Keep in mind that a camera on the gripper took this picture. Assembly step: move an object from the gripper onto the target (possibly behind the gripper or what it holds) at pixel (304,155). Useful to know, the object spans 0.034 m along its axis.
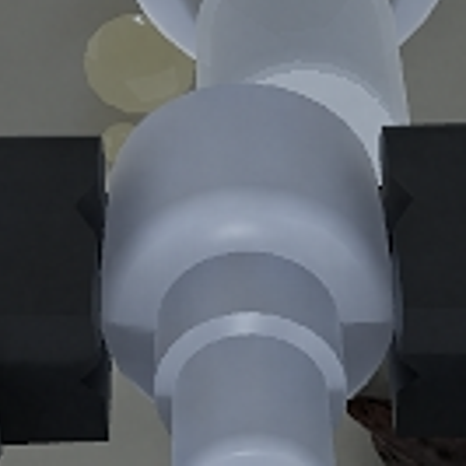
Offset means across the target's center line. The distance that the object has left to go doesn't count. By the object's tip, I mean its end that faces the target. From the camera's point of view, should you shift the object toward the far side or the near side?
The near side
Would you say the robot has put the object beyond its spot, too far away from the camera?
Yes
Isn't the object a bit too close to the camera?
No
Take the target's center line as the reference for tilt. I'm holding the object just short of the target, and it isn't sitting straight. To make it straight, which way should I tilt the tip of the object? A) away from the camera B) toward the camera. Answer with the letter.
A
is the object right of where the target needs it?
no
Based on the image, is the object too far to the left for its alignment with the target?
Yes
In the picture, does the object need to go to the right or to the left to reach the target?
It needs to go to the right.
